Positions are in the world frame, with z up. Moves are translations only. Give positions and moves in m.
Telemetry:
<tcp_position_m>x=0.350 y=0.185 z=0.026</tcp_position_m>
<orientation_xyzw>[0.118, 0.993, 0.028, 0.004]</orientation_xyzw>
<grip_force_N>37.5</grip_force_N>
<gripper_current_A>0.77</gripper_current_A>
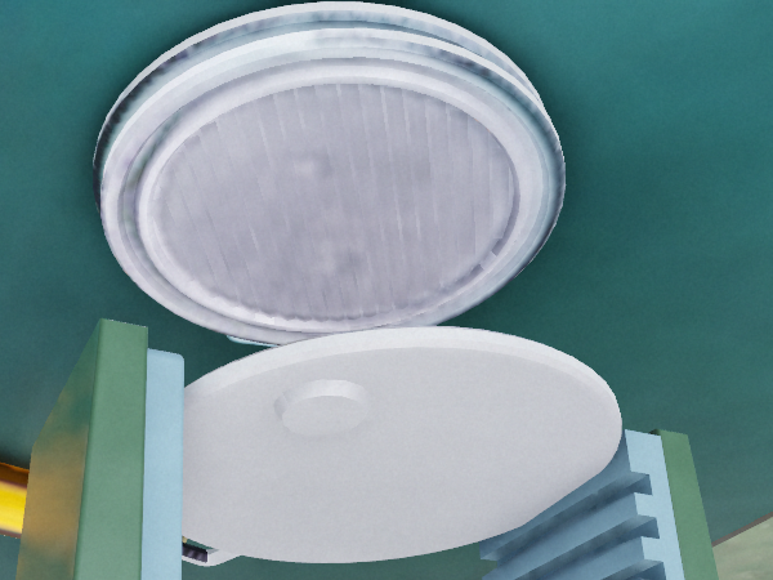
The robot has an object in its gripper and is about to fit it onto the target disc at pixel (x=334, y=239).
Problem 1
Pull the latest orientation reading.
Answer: [0.118, 0.993, 0.028, 0.004]
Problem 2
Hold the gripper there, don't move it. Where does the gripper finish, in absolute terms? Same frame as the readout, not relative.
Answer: x=0.350 y=0.185 z=0.026
